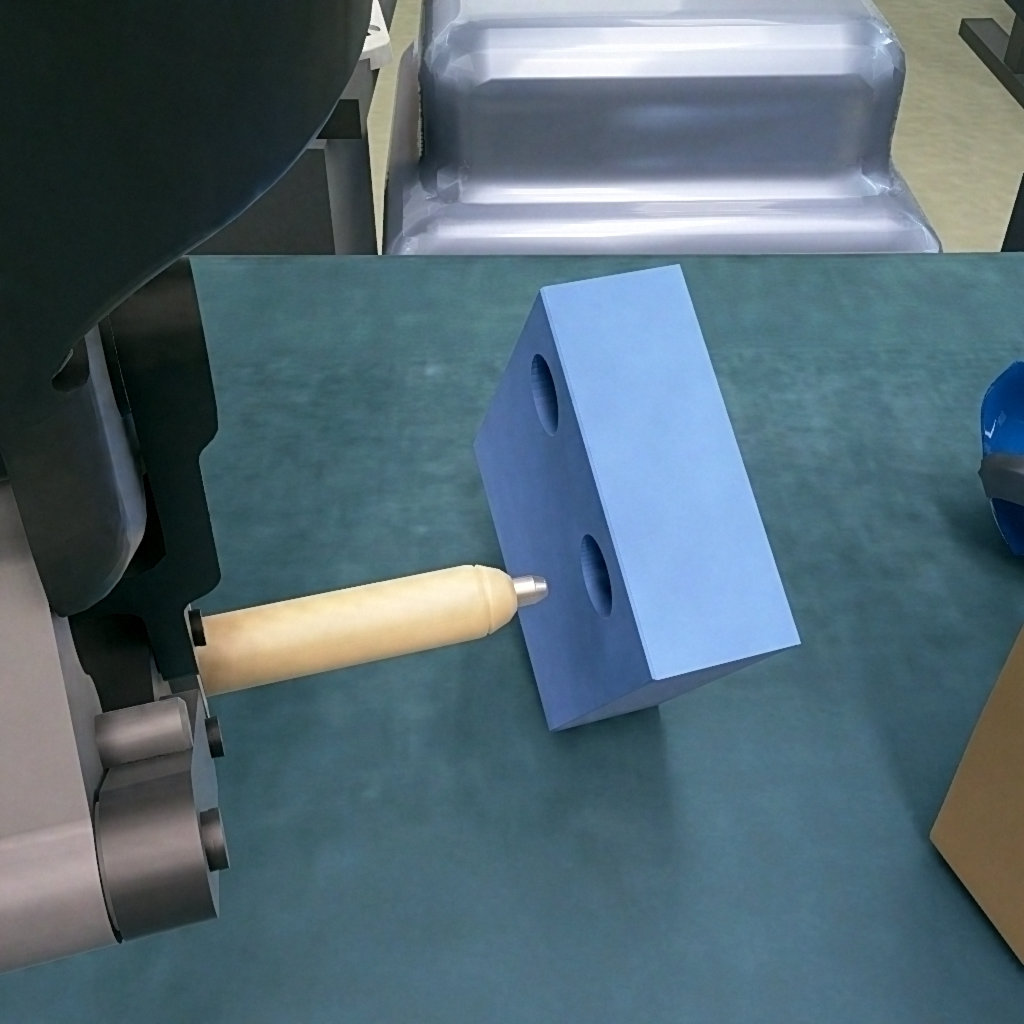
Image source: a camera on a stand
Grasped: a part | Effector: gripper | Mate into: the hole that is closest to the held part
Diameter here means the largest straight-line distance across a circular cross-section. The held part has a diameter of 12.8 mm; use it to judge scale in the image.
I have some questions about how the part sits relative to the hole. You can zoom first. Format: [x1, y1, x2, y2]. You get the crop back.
[270, 310, 760, 800]
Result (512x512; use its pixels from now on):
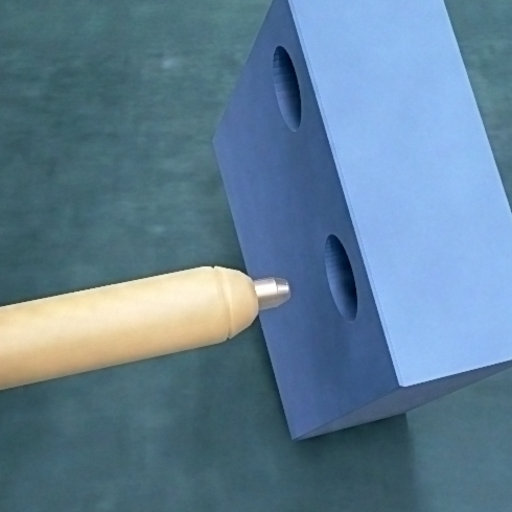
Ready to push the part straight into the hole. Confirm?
Yes. It's lined up and straight, so guide it straight in.
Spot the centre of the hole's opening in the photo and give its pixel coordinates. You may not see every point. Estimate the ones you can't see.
(340,278)
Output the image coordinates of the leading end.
(288,288)
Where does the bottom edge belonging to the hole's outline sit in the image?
(350,322)
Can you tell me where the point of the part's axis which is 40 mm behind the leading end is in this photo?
(50,338)
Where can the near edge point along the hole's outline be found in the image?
(353,275)
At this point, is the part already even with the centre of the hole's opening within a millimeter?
No
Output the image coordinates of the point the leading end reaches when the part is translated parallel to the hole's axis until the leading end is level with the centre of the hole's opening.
(341,276)
